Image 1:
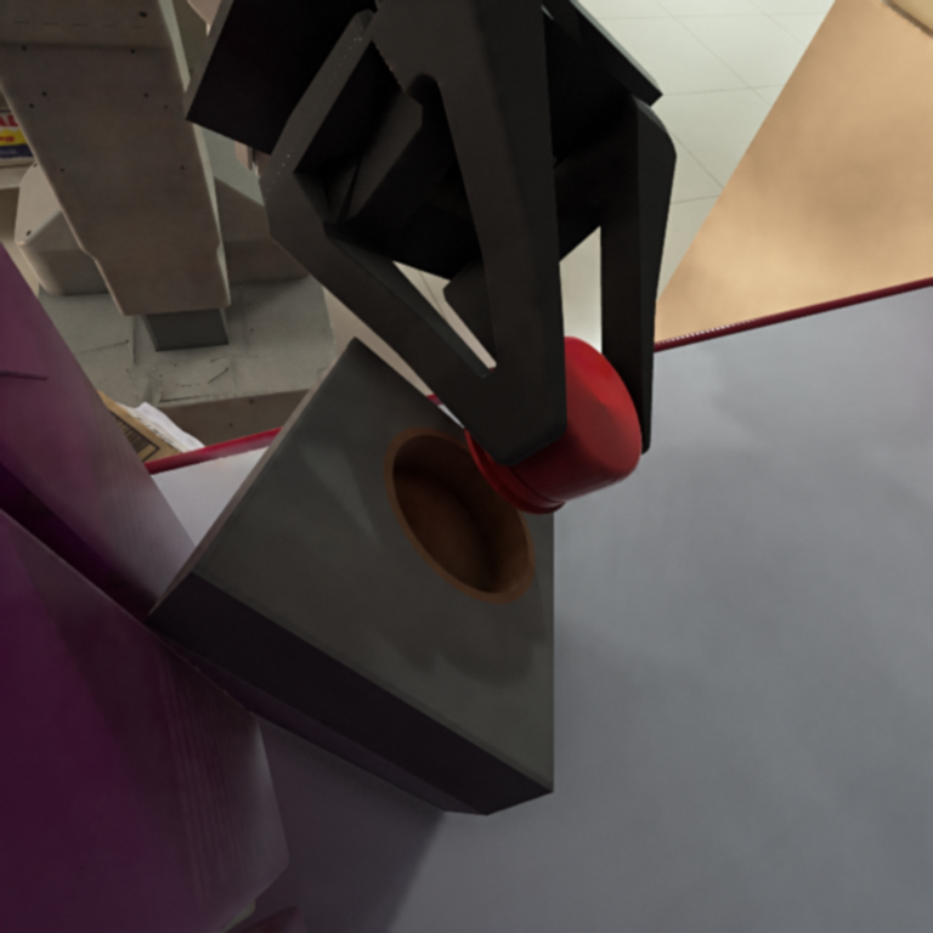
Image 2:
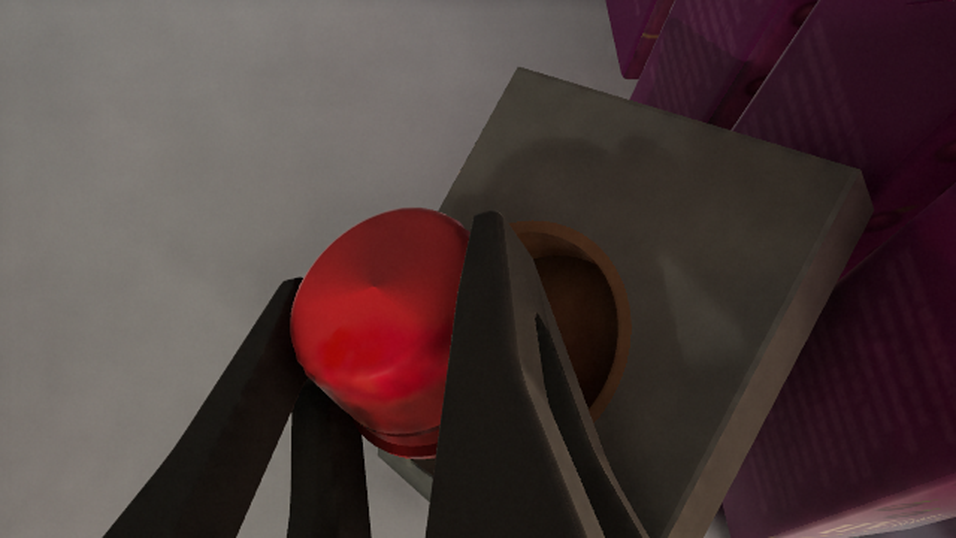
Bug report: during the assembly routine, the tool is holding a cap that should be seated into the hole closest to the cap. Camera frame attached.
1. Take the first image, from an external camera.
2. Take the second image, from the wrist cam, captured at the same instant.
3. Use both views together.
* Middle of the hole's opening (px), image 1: (465, 509)
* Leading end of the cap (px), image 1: (518, 441)
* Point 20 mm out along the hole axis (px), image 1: (534, 457)
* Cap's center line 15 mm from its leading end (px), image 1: (575, 412)
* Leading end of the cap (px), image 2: (442, 360)
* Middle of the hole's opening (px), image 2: (511, 338)
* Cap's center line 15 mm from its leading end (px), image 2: (395, 310)
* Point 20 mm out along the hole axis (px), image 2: (450, 304)
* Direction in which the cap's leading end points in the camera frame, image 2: [0.42, 0.55, 0.72]
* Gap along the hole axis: 16.4 mm
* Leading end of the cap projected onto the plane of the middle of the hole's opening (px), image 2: (493, 383)
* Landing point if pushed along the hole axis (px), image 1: (465, 482)
